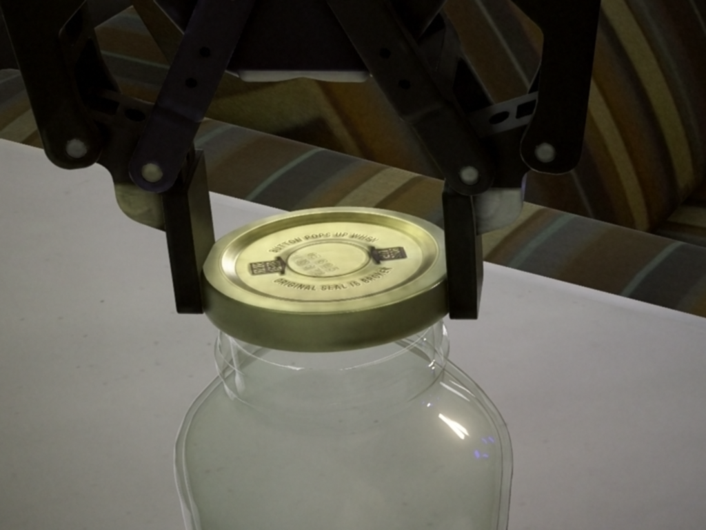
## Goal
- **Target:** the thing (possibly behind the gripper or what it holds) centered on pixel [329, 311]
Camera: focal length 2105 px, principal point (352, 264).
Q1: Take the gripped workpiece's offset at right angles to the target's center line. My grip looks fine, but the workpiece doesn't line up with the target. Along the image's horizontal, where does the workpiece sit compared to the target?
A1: To the right of it.
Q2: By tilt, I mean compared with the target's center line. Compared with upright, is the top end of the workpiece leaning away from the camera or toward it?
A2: away
